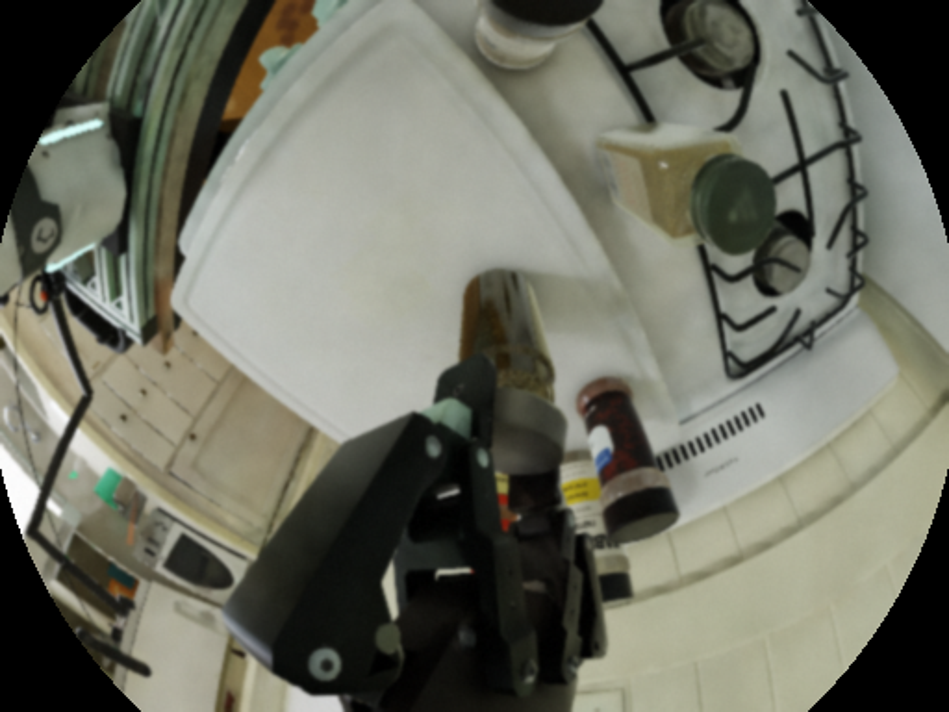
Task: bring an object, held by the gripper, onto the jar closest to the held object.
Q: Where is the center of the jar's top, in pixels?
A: (508, 403)

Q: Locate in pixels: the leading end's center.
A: (509, 421)

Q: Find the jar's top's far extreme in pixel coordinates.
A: (510, 432)

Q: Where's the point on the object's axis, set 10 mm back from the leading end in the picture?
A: (505, 443)

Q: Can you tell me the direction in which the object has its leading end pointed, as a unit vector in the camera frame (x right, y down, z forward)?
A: [0.23, -0.74, 0.63]

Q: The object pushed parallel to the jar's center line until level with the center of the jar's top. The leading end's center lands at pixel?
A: (508, 400)

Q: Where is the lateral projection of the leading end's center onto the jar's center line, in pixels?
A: (510, 424)

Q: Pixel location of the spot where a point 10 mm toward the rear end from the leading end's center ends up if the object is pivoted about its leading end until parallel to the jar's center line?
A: (511, 442)

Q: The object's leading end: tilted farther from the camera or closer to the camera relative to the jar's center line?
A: closer

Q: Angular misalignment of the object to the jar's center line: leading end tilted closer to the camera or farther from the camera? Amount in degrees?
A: 8.4 degrees closer

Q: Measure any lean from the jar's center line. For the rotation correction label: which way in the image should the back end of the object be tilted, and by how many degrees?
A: Right, 14.0°

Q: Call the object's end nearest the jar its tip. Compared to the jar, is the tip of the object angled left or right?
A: Right.

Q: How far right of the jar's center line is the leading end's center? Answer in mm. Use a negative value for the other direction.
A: -0.1

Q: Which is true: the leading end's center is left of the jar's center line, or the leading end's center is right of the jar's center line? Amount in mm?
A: 0.1 mm left

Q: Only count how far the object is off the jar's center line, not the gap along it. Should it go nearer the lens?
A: No
